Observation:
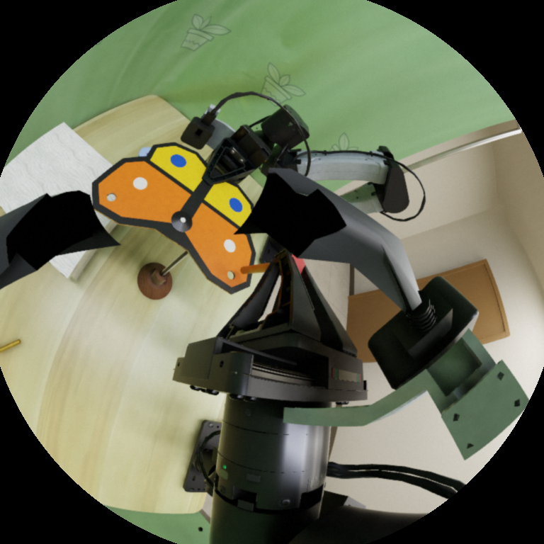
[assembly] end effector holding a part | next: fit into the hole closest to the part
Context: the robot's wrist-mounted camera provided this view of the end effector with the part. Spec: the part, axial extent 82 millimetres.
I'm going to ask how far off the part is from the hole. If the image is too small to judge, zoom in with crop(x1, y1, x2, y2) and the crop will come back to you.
crop(180, 220, 280, 320)
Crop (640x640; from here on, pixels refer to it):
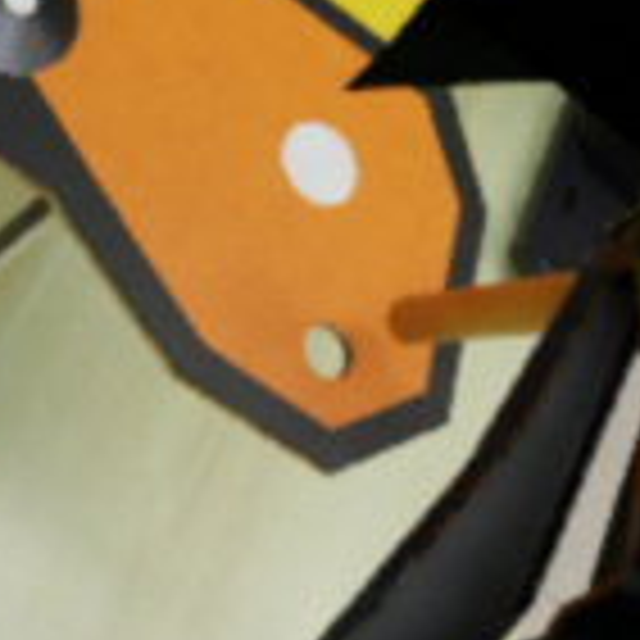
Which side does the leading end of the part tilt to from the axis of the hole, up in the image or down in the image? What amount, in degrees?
8° up
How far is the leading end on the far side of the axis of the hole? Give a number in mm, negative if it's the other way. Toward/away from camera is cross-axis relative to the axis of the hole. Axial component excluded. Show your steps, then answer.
Leading end at (404, 320), hole at (329, 350)
Gap along the axis ≈ 16.4 mm
Pushed straight in, it lands at (348, 344)
Its miss has a component of 19.7 px away from the camera
Scale that way ≈ 4.54 px/mm
Offset = 19.7 / 4.54 = 4.3 mm
So: 4.3
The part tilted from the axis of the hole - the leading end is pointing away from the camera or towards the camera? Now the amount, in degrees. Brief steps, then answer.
If it were straight, the part would be seen about 41° from end-on
It's seen about 28° from end-on
Its rear end leans 41 - 28 = 13° towards the camera, so its leading end points away from the camera
So: 13° away
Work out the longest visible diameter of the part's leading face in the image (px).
49
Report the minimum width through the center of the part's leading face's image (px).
42
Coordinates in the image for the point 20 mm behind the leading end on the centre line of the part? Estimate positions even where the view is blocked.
(467, 314)
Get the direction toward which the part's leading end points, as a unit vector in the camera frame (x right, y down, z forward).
[-0.60, 0.05, 0.80]
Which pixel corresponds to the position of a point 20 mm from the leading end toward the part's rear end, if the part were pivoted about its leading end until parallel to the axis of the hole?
(483, 287)
